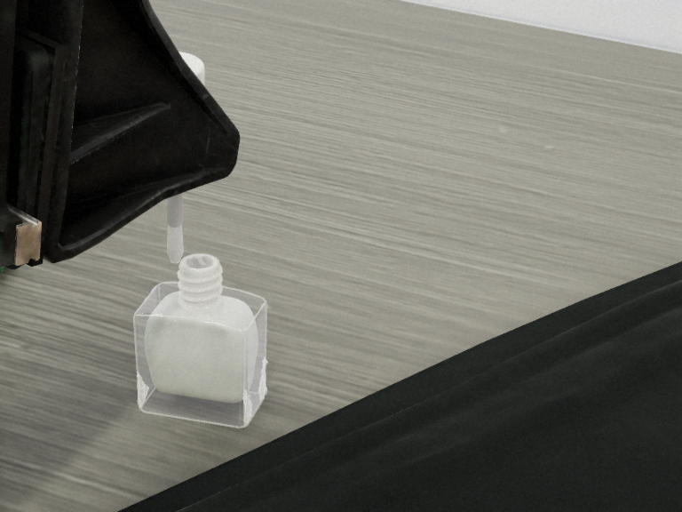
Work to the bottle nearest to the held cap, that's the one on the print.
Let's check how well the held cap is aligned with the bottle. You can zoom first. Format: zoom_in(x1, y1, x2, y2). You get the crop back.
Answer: zoom_in(100, 170, 230, 300)
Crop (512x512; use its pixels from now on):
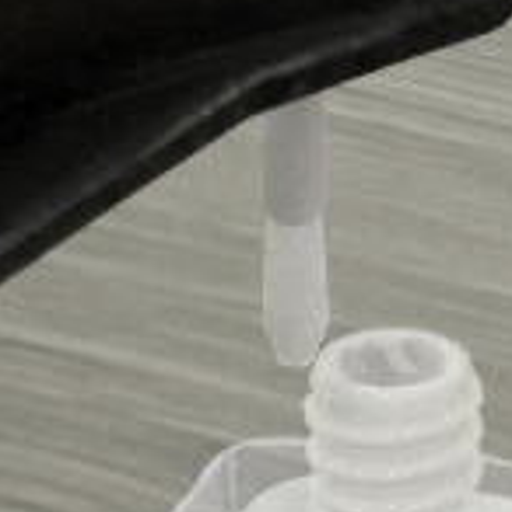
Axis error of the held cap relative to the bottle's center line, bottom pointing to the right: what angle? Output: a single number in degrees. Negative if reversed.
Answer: -1
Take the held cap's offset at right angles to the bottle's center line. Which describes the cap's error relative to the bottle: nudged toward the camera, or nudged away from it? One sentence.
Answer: It's nudged toward the camera.
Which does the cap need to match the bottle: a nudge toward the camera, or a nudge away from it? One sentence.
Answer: It needs a nudge away from the camera.
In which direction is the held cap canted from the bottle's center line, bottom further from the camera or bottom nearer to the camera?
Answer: Further
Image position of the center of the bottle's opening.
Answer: (392,360)
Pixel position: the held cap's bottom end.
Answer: (296,359)
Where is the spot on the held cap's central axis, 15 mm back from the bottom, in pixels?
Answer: (293,166)
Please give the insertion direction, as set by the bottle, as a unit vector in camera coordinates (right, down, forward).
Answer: [-0.01, 0.89, 0.45]
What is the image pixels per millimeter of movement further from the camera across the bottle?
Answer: 6.8
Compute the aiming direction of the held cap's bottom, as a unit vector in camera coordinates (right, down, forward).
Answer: [-0.03, 0.85, 0.52]
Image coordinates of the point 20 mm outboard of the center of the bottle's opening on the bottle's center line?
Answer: (386,91)
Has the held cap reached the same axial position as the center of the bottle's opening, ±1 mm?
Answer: Yes
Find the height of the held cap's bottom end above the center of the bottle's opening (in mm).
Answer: 0.8 mm
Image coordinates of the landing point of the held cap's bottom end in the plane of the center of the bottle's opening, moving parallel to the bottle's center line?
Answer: (296,369)
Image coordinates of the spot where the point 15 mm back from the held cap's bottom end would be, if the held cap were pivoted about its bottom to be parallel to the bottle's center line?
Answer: (290,157)
